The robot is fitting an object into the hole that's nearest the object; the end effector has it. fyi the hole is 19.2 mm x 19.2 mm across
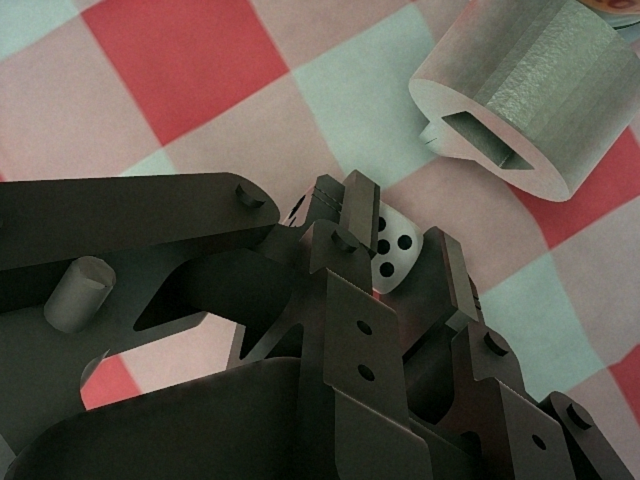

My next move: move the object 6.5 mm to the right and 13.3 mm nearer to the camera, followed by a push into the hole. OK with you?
Not yet. Swing the object's back end 5° to the left and 3° further from the camera, pivoting on its leading end. Then make that move, and push it straight in.

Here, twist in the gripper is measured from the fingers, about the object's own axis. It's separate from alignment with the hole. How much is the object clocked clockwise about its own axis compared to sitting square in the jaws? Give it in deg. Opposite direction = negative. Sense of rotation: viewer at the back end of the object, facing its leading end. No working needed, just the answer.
-1

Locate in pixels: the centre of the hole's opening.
x=485, y=142

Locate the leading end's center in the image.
x=393, y=214

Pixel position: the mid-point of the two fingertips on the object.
x=379, y=248

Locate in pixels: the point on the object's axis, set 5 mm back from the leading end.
x=381, y=231

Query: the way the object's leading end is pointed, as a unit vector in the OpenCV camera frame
[0.55, -0.83, 0.06]

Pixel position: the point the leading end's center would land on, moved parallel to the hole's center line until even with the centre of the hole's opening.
x=454, y=135

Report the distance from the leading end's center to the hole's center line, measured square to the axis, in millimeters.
14.8 mm
